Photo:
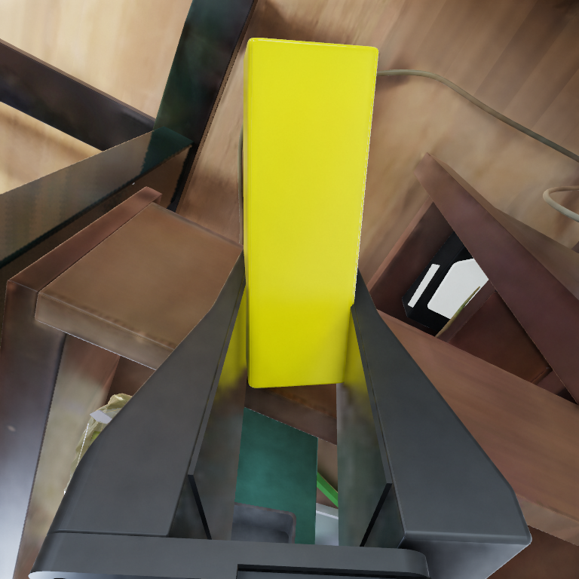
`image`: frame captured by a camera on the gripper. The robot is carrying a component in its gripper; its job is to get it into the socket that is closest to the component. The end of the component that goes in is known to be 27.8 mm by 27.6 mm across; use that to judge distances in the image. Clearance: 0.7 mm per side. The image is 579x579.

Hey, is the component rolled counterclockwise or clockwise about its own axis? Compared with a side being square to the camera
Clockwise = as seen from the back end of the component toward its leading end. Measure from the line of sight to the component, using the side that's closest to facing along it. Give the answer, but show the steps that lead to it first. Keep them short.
Across its leading end, its midline runs from (246, 362) to (335, 358)
Square to the camera, that would run from (246, 358) to (336, 362)
So it's rolled about 10° counterclockwise
=> Counterclockwise

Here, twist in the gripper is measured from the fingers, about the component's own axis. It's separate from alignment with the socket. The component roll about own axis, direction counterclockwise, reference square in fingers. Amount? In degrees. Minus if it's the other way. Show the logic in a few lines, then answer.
Across its leading end, its midline runs from (246, 362) to (335, 358)
Square in the fingers, that would run from (246, 358) to (336, 362)
So it's rolled about 10° counterclockwise
=> 10

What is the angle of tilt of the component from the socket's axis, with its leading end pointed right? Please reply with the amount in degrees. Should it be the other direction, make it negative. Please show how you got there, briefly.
Leading end at (291, 360)
50 mm back along its center line: (299, 192)
If it were straight, that would be at (321, 202)
The difference has a component of 23.9 px left
At about 4.02 px/mm, that's 23.9 / 4.02 = 5.9 mm
Its back end leans asin(5.9 / 50) = 7° that way, so its leading end points right
=> 7

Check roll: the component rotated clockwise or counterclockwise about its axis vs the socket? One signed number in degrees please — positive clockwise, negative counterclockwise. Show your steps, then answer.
Across its leading end, its midline runs from (246, 362) to (335, 358)
Matched to the socket, that would run from (246, 357) to (336, 363)
So it's rolled about 13° counterclockwise
=> -13

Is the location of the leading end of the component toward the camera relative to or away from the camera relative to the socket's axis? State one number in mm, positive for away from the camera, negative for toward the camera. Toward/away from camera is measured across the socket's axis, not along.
6.7

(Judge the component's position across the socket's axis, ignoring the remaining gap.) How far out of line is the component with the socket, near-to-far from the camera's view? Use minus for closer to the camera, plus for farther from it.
+6.7 mm

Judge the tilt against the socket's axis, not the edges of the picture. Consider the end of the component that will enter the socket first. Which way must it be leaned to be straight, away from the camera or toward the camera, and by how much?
Away from the camera, 9°

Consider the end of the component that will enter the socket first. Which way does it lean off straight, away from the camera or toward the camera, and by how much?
Toward the camera, 9°

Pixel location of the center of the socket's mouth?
(256, 544)

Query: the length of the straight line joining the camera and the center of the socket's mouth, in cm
19.4 cm

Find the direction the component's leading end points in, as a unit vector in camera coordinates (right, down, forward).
[-0.04, 0.93, 0.37]

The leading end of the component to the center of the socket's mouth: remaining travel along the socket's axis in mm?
93.8 mm

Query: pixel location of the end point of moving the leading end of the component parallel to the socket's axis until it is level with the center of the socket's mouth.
(259, 528)
